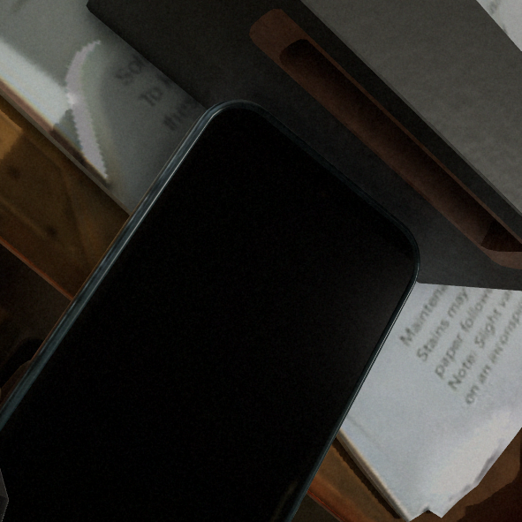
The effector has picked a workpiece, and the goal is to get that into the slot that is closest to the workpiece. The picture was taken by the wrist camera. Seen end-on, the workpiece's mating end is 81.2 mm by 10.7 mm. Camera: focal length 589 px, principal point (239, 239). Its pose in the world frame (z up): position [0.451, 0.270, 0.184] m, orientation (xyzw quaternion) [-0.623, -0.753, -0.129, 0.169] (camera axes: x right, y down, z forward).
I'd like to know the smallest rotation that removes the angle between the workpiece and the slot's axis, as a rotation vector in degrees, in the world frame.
[0, 0, 0]

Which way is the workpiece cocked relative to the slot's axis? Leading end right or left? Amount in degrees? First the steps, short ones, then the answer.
Leading end at (331, 169)
50 mm back along its center line: (244, 316)
If it were straight, that would be at (244, 316)
The difference has a component of 0.4 px left
At about 3.7 px/mm, that's 0.4 / 3.7 = 0.1 mm
Its back end leans asin(0.1 / 50) = 0° that way
Answer: 0 deg

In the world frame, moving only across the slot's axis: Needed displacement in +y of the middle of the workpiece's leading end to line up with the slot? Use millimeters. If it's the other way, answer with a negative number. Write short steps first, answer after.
Move right ≈ 16.4 mm, along [0.35, 0.81, 0.46]
Move away from the camera ≈ -21.1 mm, along [0.18, 0.42, -0.89]
y: 16.4 × 0.81 + -21.1 × 0.42 = 4.4 mm
Answer: 4.4

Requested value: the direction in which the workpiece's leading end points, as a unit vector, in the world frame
[-0.92, 0.40, 0.00]

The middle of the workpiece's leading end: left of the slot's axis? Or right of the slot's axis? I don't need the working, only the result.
Left

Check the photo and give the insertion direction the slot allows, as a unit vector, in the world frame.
[-0.92, 0.40, 0.00]

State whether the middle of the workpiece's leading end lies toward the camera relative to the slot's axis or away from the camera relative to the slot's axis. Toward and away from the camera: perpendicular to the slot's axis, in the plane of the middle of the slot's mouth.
Away

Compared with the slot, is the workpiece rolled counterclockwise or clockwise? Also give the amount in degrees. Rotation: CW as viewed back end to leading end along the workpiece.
3 deg counterclockwise

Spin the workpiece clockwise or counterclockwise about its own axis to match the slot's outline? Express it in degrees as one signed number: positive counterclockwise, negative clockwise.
-3
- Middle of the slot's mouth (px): (407, 158)
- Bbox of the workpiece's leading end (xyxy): [245, 99, 412, 233]
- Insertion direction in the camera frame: [0.51, -0.82, 0.25]
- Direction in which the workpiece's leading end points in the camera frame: [0.51, -0.82, 0.24]
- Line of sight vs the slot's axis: 61 deg
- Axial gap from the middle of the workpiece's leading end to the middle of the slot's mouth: 3.2 mm
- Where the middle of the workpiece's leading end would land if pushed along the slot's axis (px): (336, 161)
